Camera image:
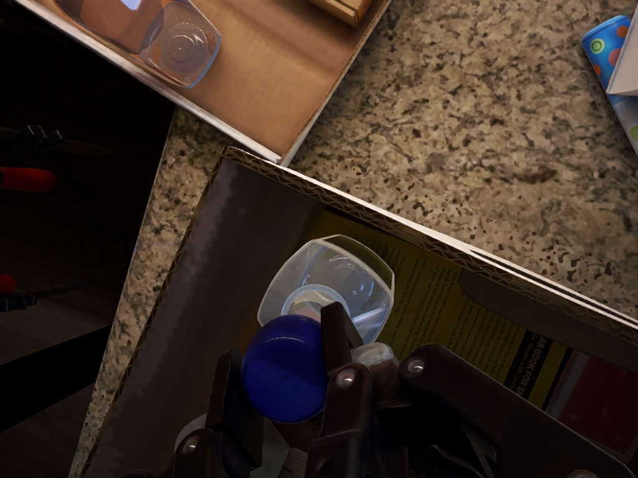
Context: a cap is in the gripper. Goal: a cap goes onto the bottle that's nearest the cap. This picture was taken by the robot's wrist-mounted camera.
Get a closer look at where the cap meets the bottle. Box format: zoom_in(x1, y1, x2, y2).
zoom_in(230, 280, 380, 430)
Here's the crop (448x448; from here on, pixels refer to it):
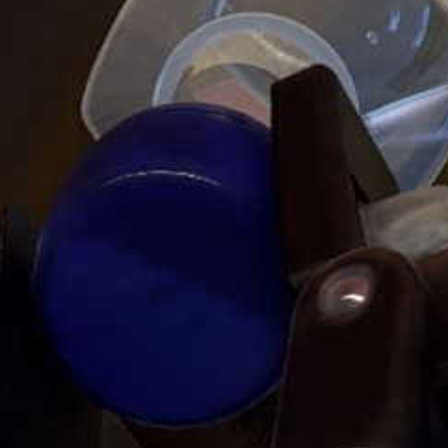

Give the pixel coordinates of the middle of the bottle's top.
[235, 141]

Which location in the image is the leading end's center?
[195, 223]

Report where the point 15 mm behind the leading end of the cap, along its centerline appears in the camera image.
[177, 276]

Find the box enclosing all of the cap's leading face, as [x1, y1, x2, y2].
[67, 98, 324, 344]

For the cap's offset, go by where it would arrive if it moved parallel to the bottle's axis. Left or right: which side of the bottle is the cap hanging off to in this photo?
right

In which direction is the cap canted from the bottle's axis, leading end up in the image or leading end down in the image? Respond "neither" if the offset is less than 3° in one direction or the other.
up

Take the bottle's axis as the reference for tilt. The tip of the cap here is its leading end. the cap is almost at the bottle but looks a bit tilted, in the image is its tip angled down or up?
its tip is angled up.

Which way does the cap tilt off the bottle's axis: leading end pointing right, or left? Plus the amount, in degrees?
4° left

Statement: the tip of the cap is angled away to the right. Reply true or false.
false

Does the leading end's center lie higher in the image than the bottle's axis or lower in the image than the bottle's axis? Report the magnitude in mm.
0.1 mm lower
